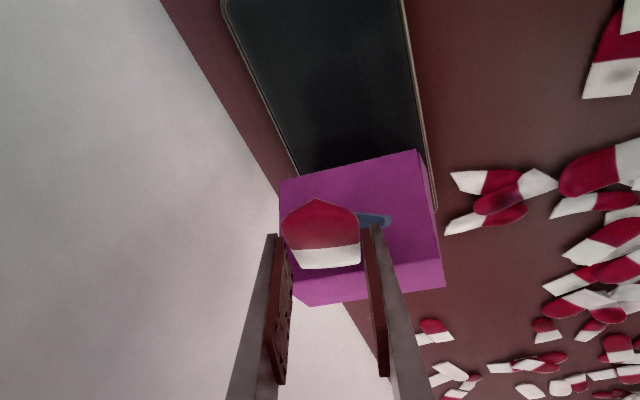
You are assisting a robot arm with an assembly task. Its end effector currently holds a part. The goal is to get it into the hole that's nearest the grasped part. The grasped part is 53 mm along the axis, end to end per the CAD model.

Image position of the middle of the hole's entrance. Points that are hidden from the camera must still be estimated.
(351, 223)

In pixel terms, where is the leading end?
(330, 262)

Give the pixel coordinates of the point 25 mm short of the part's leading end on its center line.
(324, 240)

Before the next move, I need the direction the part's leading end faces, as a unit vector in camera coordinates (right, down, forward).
[0.11, 0.44, 0.89]

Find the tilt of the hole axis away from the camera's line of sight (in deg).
29

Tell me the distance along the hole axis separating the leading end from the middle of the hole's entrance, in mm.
5.7

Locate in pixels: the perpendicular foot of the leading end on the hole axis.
(347, 217)

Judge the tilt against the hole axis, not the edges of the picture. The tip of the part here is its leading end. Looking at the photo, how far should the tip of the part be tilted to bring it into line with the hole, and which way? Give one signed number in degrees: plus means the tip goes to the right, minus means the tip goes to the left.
12°

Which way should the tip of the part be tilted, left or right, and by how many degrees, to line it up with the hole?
Right, 12 degrees

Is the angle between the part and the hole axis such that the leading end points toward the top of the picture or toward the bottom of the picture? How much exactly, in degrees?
3° up

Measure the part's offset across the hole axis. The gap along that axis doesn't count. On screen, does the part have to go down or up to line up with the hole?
Up

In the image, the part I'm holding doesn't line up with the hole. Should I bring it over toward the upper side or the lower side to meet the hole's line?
upper
